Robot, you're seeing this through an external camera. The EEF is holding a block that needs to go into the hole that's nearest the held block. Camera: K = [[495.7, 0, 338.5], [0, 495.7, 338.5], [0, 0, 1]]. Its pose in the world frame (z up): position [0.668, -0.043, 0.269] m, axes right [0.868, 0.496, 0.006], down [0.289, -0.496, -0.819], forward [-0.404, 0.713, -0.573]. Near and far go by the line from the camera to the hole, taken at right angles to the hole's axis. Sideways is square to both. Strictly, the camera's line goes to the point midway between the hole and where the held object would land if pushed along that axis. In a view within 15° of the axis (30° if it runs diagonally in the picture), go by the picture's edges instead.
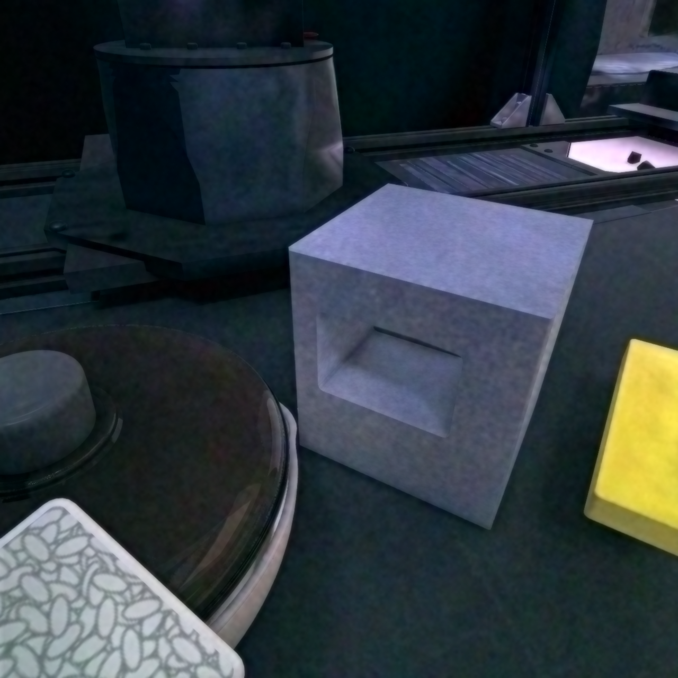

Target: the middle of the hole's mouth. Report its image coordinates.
[382, 373]
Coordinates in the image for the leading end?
[152, 592]
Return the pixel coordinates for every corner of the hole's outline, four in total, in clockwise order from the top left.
[316, 307], [464, 353], [448, 439], [318, 389]
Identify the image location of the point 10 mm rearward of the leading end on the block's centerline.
[95, 655]
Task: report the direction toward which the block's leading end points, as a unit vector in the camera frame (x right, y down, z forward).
[0.52, -0.52, 0.67]
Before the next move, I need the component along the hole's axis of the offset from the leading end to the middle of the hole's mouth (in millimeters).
77 mm
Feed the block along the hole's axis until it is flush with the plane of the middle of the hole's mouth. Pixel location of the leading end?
[376, 340]
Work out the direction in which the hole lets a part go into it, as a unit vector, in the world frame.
[0.00, 1.00, 0.00]
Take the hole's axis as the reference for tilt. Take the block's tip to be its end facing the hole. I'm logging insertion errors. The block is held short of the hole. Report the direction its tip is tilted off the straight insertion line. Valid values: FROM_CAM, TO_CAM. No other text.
TO_CAM
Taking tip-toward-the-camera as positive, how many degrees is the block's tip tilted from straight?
3.2 degrees
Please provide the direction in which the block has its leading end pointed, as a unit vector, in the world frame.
[0.03, 1.00, 0.04]
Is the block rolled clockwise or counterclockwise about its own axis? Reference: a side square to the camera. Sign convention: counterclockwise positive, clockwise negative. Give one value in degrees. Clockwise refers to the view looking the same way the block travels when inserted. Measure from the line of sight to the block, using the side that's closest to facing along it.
+9.8
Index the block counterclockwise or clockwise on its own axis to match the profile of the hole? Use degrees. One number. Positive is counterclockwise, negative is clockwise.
+20.6
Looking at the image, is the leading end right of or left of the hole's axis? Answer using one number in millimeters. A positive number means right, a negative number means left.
-7
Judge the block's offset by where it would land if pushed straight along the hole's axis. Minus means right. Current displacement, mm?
7 mm
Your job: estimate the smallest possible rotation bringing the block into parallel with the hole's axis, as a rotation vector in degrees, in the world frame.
[-3, 0, 2]
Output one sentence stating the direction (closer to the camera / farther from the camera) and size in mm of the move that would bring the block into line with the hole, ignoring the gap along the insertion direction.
Move it 8 mm farther from the camera.
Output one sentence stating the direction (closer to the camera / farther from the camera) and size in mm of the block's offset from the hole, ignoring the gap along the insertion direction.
The block is 8 mm closer to the camera.
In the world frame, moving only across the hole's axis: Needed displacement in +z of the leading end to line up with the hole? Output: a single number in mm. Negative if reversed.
-10
